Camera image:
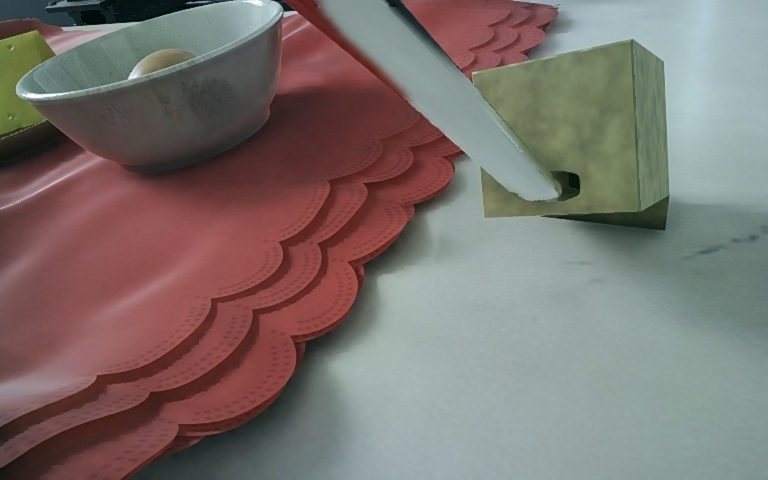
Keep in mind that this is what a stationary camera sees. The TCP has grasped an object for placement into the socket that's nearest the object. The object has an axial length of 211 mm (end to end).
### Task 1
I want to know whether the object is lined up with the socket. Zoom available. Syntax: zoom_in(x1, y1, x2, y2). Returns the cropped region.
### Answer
zoom_in(460, 120, 600, 260)
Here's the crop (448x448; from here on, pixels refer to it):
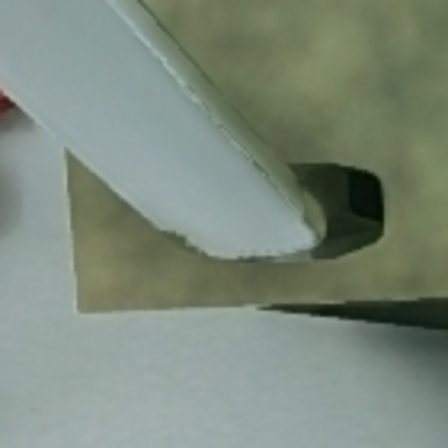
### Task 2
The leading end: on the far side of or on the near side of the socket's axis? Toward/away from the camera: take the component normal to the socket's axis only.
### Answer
far side
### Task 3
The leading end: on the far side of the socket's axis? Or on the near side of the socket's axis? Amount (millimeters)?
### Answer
far side, 1 mm
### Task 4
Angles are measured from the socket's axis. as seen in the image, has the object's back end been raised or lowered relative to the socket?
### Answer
it's been raised.
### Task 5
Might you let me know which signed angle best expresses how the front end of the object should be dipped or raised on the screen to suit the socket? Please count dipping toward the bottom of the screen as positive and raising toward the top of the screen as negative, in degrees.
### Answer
-16.7°
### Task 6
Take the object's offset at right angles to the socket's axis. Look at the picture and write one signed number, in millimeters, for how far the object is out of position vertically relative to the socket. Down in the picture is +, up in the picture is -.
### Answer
+1 mm
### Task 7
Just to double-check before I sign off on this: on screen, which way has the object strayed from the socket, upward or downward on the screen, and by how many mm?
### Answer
Downward, 1 mm
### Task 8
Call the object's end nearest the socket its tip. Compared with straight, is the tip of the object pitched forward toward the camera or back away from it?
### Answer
The tip is pitched back away from the camera.
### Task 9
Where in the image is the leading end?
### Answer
(257, 235)
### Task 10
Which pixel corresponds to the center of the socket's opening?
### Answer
(289, 213)
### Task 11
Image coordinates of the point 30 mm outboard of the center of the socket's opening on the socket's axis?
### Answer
(133, 247)
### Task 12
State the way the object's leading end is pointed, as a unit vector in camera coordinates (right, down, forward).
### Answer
[0.49, 0.16, 0.86]
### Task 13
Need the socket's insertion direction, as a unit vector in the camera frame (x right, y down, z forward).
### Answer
[0.57, -0.15, 0.81]
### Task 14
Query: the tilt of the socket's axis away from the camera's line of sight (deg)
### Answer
18.3°
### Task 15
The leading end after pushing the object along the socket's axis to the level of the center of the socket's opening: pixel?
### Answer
(274, 231)
